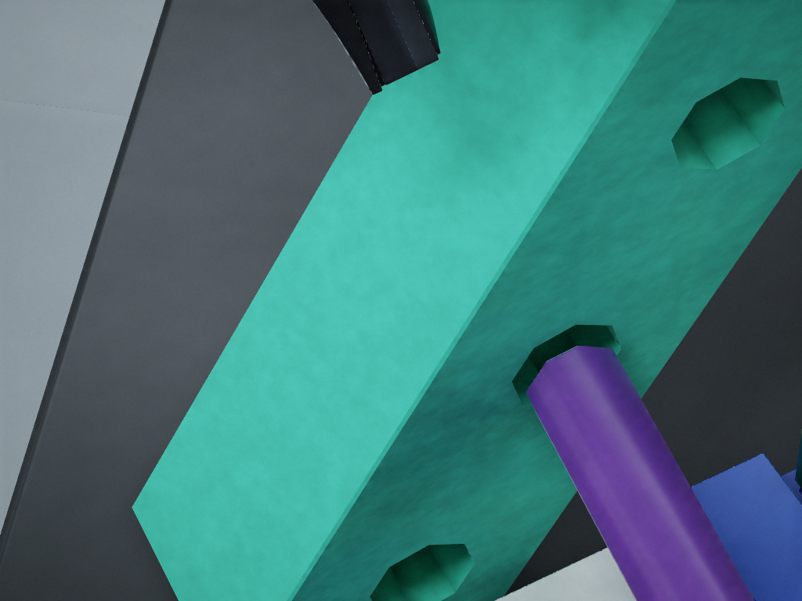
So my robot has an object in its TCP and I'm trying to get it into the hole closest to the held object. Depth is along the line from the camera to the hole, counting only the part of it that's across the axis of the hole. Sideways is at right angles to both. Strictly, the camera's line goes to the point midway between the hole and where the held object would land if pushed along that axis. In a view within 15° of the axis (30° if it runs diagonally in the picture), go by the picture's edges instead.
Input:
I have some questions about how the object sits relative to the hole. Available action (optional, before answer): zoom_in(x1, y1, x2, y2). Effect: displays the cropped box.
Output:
zoom_in(432, 231, 802, 601)
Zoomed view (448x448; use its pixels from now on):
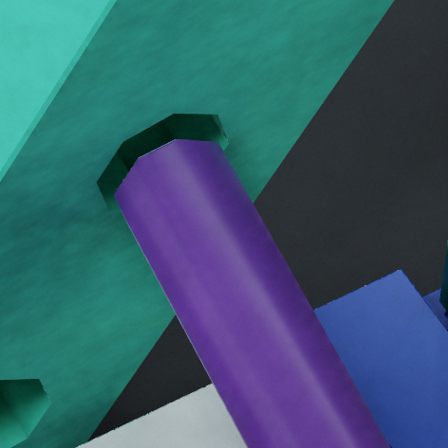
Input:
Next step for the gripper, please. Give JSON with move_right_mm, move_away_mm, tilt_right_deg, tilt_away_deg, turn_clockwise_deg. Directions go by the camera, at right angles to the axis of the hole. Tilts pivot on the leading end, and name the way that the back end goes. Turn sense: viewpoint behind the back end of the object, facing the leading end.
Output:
{"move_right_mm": 0.3, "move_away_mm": 0.2, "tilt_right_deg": 3, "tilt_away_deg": 3, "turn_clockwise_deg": 0}
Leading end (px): (167, 174)
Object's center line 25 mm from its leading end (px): (233, 293)
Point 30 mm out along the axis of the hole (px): (252, 305)
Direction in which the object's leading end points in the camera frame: [-0.36, -0.70, 0.61]
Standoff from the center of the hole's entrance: 2 mm
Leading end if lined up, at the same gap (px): (170, 173)
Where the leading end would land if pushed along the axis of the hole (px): (160, 163)
